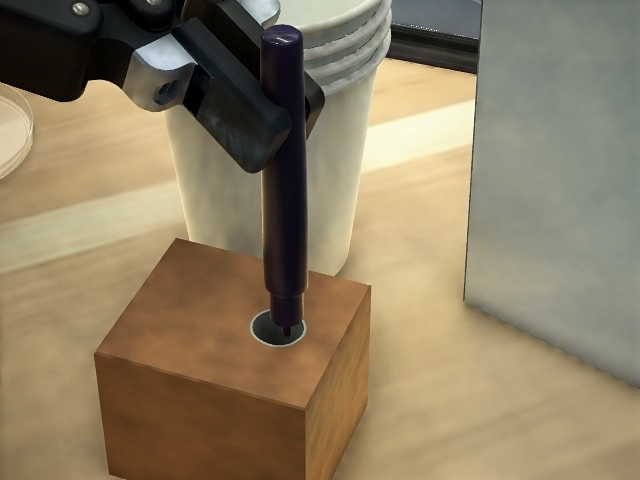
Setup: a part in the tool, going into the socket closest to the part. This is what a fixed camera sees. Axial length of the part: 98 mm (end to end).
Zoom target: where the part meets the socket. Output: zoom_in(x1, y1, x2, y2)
zoom_in(170, 200, 360, 390)
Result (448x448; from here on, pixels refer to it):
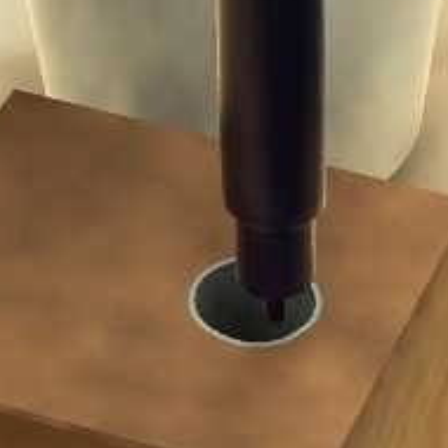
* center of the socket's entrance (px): [254, 300]
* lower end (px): [276, 320]
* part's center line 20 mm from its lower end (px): [273, 192]
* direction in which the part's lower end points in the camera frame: [0.01, 0.78, 0.62]
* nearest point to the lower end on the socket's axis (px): [254, 292]
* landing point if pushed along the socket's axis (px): [276, 328]

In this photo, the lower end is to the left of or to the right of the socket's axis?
right

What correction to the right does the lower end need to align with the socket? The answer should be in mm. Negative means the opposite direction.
-2.5

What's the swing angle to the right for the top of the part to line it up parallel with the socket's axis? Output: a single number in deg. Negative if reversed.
0

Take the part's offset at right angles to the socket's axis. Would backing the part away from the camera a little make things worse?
No

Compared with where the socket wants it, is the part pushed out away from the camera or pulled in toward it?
Pulled in
